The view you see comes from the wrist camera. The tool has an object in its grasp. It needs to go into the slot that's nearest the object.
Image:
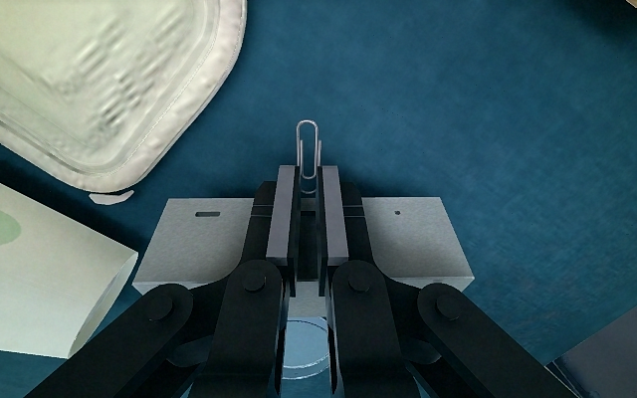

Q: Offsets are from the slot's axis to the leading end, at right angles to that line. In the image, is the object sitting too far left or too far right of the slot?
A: Right
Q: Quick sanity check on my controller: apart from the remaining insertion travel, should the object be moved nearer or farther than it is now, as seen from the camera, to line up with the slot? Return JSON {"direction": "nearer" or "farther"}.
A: {"direction": "nearer"}
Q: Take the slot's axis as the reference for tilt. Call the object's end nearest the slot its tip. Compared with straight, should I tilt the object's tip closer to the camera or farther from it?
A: Farther from the camera.
